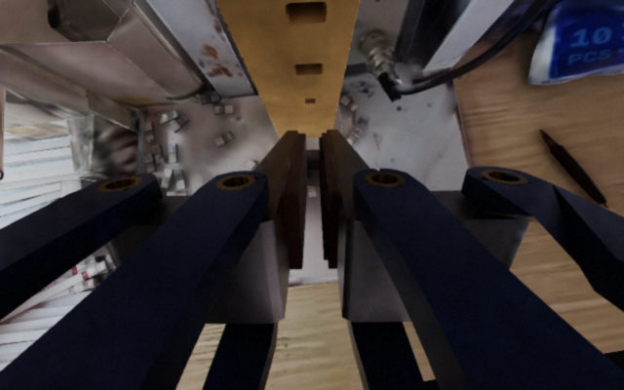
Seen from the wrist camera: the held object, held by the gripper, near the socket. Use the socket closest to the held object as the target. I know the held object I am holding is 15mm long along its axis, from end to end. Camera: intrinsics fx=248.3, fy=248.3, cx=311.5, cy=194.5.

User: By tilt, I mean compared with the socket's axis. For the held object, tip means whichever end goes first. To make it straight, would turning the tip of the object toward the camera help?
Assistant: No
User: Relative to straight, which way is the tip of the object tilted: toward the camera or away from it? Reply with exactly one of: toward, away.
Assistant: toward
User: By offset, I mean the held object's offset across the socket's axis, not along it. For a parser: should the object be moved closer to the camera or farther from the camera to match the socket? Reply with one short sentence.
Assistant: It should be moved closer to the camera.
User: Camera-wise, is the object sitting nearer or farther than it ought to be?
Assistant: farther
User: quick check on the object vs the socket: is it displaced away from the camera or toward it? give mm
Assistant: away from the camera, 3 mm
